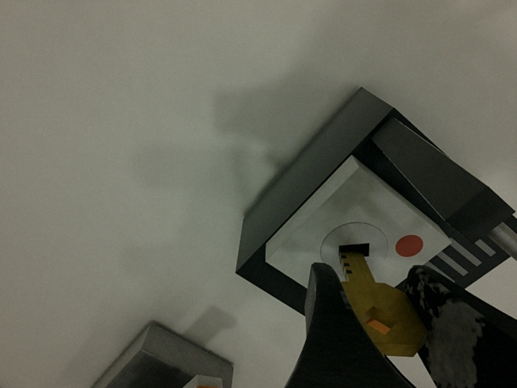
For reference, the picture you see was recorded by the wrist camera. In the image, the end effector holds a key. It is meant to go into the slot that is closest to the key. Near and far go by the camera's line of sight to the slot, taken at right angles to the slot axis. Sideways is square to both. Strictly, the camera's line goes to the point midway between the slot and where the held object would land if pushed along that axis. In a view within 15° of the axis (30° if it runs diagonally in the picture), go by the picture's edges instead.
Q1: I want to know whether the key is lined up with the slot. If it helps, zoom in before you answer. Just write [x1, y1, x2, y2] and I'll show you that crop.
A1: [290, 200, 410, 320]
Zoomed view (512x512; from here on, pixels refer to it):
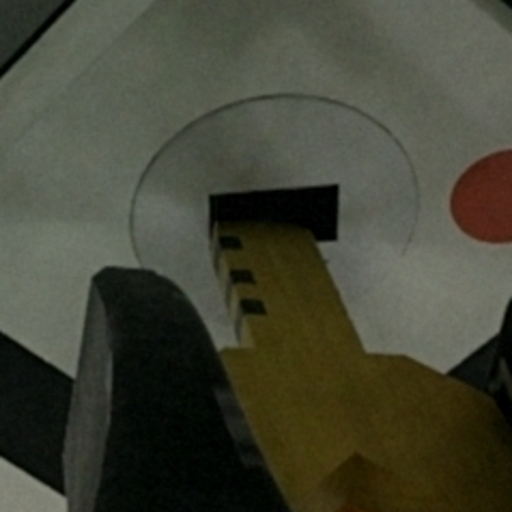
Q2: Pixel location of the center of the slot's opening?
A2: (273, 217)
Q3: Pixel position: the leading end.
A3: (254, 228)
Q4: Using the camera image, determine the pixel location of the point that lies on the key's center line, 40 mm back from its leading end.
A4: (359, 499)
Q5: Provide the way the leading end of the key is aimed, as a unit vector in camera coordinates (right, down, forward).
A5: [0.05, -0.36, 0.93]
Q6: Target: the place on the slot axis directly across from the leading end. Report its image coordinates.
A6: (274, 220)
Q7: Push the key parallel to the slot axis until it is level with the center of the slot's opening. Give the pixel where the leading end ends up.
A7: (253, 226)
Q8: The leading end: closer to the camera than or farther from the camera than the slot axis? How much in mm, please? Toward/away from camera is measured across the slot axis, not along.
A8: 0 mm
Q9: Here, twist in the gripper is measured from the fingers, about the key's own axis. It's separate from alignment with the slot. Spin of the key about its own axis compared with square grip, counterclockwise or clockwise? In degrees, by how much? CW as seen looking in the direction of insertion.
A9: counterclockwise, 3.3 degrees
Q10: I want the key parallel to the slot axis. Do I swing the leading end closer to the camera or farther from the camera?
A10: closer
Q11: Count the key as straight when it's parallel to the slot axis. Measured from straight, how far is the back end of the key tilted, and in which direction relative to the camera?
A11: 5.1°, toward the camera
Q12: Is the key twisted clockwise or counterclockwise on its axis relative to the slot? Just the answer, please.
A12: clockwise
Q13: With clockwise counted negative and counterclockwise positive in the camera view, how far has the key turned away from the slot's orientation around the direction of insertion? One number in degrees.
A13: -7.8°
